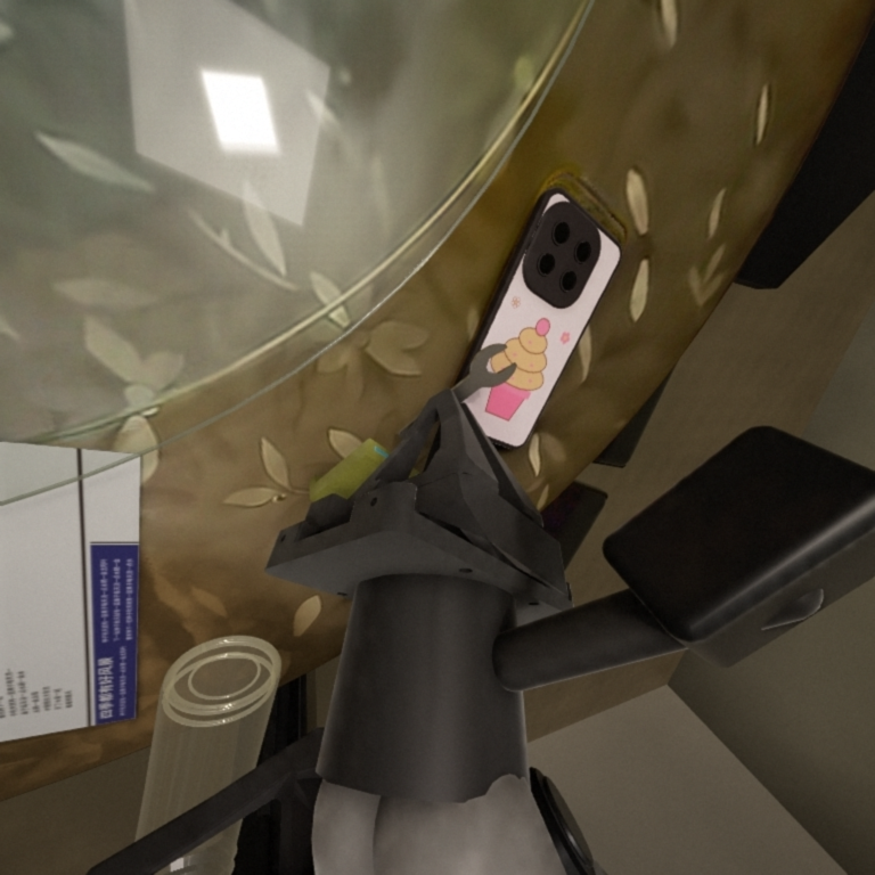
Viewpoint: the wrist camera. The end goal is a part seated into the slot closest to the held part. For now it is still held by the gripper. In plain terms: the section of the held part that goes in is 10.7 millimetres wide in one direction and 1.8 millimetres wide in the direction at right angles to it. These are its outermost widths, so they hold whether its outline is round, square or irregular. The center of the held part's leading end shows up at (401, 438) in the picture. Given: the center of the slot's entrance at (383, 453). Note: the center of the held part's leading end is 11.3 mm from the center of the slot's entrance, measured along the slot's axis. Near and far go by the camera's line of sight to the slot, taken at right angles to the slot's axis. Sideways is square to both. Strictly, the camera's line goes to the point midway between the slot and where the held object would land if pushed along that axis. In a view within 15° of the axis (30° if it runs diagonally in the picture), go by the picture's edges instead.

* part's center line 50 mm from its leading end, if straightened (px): (466, 388)
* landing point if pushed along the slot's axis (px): (388, 448)
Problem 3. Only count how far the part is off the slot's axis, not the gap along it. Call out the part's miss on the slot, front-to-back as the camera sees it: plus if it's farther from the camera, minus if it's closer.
+7.7 mm
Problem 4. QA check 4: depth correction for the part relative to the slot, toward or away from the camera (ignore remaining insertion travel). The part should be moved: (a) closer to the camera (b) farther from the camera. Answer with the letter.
a
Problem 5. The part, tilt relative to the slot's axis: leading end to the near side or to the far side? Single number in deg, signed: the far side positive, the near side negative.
-7
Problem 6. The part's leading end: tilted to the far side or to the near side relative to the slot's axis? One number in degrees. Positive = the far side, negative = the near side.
-7
